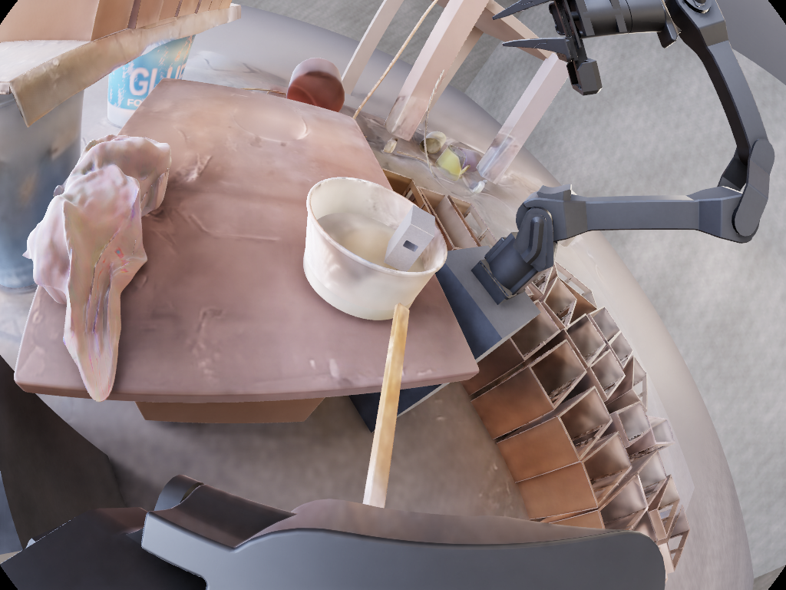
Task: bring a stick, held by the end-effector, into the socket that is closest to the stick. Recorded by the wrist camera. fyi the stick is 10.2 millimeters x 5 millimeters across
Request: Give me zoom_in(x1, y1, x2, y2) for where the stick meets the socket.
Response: zoom_in(310, 190, 490, 370)
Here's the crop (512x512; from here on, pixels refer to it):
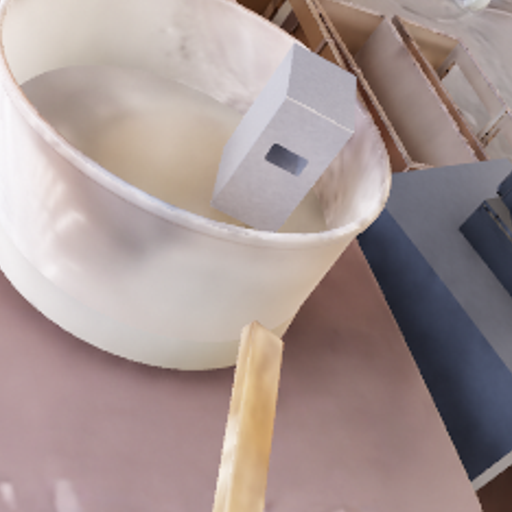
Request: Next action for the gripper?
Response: Twist the stick 14.2° counterclockwise, as seen from its tail end. Then push it straight in.
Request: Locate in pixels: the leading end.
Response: [263, 334]
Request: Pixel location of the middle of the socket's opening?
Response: [286, 160]
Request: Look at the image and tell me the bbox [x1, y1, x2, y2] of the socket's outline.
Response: [262, 142, 310, 177]
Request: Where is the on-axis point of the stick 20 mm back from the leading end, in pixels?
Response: [254, 395]
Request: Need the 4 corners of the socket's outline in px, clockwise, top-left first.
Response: [274, 142], [310, 161], [297, 177], [262, 158]
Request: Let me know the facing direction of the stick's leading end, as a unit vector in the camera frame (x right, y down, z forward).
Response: [0.12, -0.67, 0.73]
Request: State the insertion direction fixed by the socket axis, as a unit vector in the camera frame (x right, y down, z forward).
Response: [0.12, -0.68, 0.72]
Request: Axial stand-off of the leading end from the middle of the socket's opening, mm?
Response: 74.9 mm
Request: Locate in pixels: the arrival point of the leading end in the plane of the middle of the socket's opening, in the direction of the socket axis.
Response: [287, 160]
